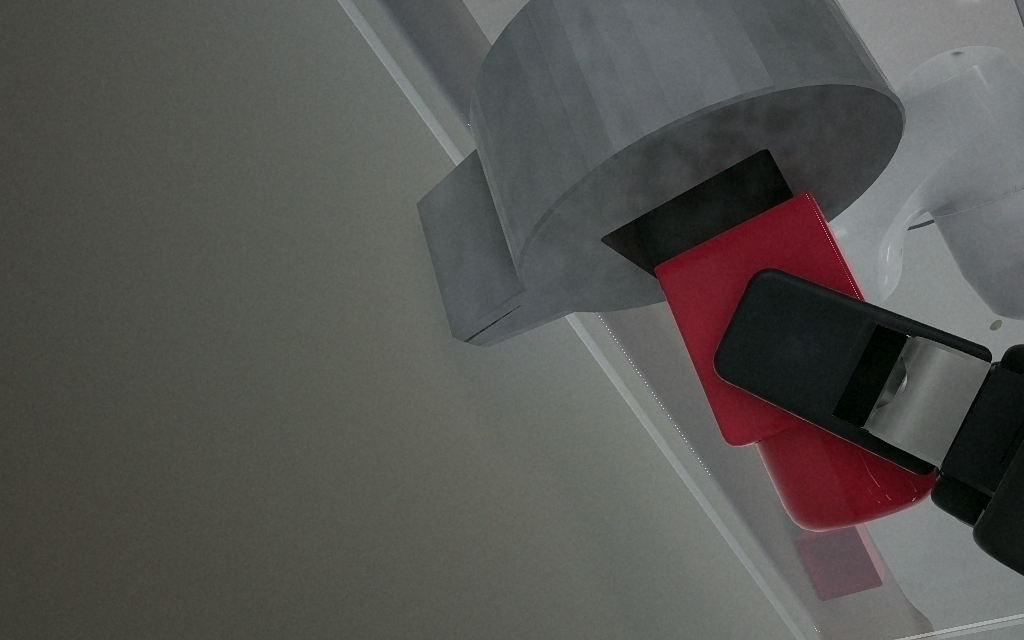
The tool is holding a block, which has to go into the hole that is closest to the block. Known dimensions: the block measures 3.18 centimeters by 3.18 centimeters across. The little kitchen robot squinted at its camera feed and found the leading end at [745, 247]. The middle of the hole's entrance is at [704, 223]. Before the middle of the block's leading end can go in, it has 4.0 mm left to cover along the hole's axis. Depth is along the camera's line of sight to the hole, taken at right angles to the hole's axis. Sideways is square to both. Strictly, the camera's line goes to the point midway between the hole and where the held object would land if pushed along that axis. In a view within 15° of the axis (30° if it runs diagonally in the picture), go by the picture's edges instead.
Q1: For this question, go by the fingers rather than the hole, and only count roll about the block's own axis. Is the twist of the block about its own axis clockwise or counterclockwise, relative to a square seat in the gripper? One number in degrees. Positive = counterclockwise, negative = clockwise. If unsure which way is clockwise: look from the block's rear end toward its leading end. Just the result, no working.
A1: 0
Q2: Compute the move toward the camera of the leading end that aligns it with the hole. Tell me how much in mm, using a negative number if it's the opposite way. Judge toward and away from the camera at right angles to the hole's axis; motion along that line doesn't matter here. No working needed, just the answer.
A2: 11
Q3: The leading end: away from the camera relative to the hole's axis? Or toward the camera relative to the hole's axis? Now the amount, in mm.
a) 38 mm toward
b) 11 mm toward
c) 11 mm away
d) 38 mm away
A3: c
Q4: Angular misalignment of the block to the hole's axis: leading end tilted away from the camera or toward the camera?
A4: Toward
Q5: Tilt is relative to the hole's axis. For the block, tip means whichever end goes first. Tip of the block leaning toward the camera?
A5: Yes
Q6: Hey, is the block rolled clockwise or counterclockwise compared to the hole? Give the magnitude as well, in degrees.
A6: Counterclockwise, 1 deg
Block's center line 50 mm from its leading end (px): [852, 480]
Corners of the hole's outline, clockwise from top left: [598, 239], [767, 146], [800, 209], [658, 280]
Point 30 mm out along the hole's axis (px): [766, 360]
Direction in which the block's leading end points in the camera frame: [-0.30, -0.90, 0.30]
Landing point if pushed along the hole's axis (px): [738, 231]
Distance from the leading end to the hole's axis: 12 mm
